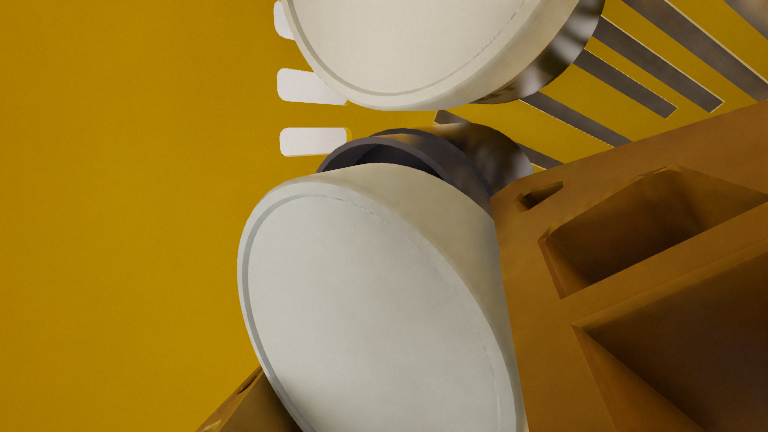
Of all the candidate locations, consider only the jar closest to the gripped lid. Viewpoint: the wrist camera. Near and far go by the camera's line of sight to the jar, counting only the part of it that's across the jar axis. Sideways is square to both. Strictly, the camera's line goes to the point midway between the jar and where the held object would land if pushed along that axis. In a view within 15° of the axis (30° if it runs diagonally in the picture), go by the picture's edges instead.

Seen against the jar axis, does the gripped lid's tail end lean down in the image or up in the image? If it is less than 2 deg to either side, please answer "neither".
neither
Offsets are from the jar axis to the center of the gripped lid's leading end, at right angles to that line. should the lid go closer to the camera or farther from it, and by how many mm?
farther from the camera, 3.8 mm
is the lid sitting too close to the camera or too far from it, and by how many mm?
too close to the camera, 3.8 mm
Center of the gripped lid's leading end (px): (390, 305)
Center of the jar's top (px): (378, 244)
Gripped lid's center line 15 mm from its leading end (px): (336, 351)
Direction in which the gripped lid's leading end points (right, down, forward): [0.57, -0.25, 0.78]
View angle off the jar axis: 41.7 deg
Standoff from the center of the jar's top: 11.5 mm
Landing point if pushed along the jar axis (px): (419, 280)
